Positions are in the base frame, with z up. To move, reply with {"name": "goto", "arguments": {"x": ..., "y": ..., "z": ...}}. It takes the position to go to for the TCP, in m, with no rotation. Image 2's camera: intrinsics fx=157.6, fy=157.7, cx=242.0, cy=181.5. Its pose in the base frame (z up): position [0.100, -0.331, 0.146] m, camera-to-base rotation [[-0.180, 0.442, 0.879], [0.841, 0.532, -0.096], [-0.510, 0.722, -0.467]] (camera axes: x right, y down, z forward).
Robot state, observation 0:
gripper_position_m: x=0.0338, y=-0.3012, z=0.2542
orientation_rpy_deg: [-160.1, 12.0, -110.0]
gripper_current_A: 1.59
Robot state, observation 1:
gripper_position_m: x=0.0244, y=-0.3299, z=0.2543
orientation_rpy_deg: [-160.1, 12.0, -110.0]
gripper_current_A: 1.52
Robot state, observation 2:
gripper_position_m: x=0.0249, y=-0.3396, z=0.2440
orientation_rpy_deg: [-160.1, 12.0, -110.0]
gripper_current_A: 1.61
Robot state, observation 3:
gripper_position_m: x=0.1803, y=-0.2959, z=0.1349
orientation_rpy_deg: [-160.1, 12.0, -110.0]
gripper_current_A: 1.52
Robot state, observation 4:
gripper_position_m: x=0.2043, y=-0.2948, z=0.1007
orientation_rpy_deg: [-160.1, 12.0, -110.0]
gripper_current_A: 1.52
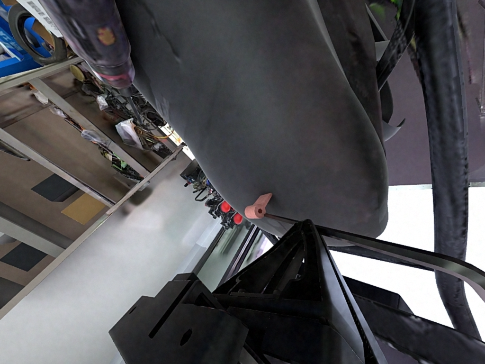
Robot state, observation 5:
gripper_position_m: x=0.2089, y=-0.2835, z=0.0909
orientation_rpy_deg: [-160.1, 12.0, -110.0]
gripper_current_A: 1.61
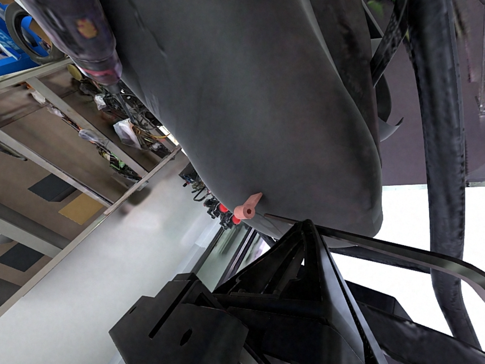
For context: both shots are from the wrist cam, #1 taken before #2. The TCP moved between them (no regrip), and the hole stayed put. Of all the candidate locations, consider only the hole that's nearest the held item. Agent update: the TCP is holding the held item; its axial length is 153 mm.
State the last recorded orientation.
[-160.1, 12.0, -110.0]
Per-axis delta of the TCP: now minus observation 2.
x=0.1840, y=0.0561, z=-0.1531
